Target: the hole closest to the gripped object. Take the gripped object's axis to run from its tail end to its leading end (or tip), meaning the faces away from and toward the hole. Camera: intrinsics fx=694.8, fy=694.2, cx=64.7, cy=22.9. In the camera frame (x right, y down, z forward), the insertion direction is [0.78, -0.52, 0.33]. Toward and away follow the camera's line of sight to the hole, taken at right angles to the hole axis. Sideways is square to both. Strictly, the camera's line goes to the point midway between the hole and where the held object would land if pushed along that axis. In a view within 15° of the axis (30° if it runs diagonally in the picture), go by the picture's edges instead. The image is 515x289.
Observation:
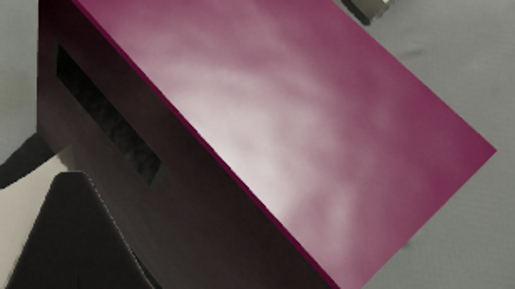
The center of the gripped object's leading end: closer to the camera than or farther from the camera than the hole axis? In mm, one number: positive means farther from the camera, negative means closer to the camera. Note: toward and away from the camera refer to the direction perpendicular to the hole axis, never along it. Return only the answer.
9
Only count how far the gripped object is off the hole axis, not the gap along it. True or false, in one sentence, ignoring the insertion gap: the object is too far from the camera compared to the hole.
True, it is too far from the camera.
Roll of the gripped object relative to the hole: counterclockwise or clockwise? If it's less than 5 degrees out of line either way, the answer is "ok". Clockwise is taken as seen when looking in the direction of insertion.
ok
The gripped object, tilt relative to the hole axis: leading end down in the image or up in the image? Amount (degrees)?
Up, 27 degrees
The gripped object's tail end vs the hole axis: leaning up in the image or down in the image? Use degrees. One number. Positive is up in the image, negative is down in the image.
-27
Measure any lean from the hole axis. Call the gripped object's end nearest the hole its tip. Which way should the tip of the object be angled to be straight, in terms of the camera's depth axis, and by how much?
Toward the camera, 5°
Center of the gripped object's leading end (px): (72, 151)
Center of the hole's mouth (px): (104, 114)
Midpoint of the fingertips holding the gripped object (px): (72, 201)
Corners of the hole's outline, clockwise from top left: (58, 42), (162, 161), (149, 186), (56, 75)
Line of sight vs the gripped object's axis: 73 degrees
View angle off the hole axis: 72 degrees
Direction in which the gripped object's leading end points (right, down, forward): [0.42, -0.80, 0.44]
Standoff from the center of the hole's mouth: 6 mm
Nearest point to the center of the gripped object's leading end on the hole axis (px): (76, 135)
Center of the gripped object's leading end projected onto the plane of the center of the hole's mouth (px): (98, 132)
